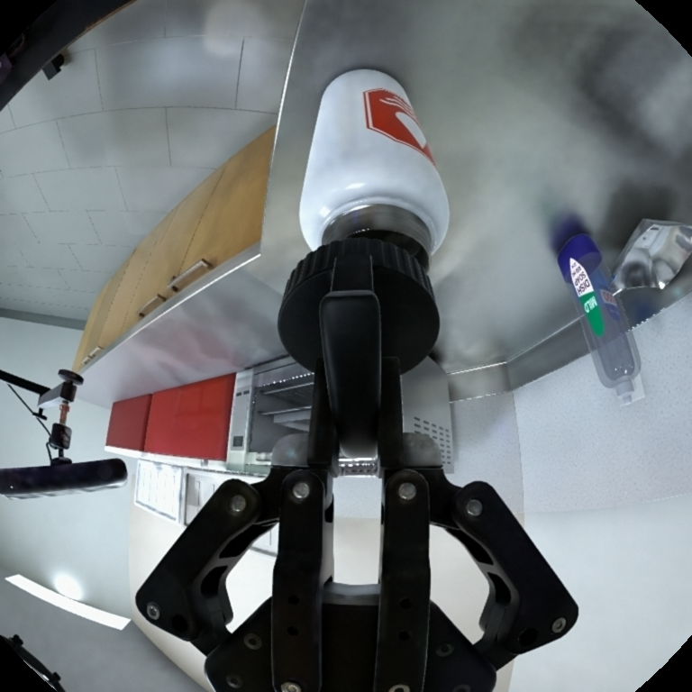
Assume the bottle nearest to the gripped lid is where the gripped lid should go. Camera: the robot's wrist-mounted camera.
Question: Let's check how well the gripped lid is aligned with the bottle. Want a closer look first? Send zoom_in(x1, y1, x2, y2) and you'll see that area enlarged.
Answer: zoom_in(230, 220, 580, 570)
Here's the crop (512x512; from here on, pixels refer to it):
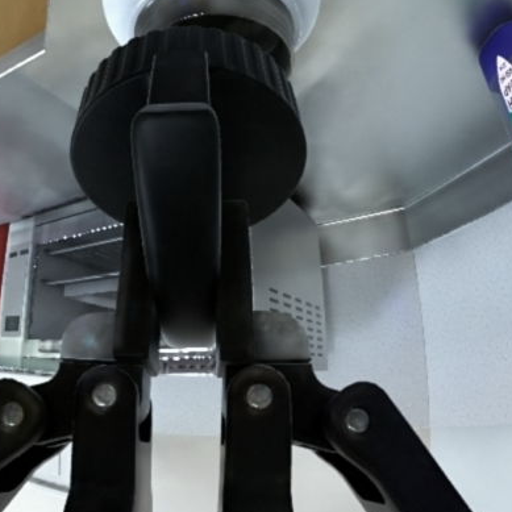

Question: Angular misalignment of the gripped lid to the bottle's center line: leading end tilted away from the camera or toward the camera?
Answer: Away

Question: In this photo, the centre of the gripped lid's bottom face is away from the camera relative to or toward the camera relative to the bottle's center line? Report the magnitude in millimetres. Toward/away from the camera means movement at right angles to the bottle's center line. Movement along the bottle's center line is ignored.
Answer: Toward, 6.2 mm

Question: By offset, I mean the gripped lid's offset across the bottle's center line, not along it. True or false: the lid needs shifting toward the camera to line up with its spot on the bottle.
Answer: False

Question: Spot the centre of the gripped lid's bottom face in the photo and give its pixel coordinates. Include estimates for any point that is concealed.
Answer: [188, 122]

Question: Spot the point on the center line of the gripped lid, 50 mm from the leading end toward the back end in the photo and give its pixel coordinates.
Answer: [188, 253]

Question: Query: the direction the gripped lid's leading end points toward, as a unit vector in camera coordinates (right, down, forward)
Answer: [0.03, -0.72, 0.69]

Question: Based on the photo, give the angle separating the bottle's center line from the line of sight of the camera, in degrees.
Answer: 51°

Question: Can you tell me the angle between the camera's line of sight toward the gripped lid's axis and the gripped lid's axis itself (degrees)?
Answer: 39°

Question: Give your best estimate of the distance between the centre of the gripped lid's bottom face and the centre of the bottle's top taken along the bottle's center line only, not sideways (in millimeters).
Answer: 26.6 mm

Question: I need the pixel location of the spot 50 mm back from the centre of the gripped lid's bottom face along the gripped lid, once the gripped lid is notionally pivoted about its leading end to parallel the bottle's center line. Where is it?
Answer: [189, 278]

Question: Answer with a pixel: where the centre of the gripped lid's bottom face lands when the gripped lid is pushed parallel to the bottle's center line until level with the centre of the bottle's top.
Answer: [187, 59]
